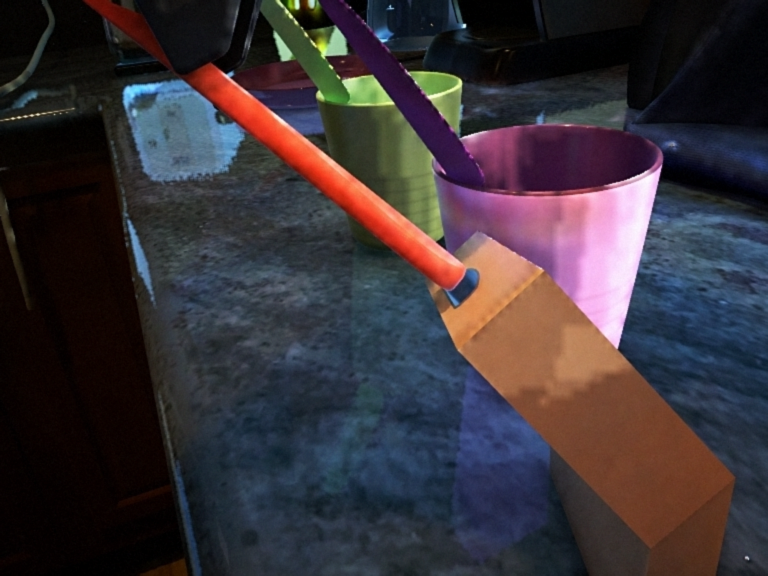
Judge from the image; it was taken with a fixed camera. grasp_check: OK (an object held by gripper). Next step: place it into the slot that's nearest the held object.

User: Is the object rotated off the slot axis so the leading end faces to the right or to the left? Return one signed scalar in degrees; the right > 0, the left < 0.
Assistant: +8

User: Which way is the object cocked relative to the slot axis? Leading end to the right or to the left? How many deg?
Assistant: right, 8 degrees
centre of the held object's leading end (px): [459, 280]
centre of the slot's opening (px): [462, 284]
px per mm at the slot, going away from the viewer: 0.9
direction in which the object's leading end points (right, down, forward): [0.78, 0.61, 0.12]
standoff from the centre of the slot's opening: 1 mm
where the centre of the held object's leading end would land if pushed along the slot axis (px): [462, 284]
